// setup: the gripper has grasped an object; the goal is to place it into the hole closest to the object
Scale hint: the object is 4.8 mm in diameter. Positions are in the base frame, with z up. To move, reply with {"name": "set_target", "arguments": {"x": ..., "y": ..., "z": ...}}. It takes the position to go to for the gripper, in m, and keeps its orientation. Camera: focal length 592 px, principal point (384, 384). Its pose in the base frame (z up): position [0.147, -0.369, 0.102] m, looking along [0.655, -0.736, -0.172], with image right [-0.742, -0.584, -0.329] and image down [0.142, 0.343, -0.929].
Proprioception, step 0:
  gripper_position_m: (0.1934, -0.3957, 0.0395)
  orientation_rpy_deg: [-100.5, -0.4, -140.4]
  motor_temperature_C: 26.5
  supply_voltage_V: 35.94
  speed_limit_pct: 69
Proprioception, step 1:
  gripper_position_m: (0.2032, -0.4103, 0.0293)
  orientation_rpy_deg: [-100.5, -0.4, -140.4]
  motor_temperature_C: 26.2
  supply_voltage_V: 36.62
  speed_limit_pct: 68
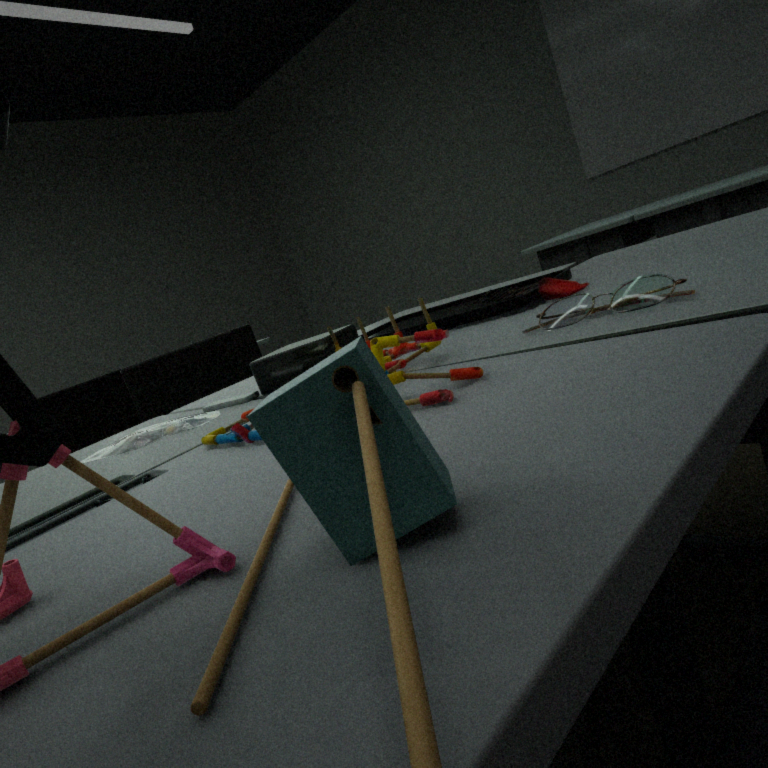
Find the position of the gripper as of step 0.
(0.1934, -0.3957, 0.0395)

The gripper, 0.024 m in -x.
{"name": "set_target", "arguments": {"x": 0.1792, "y": -0.4103, "z": 0.0293}}
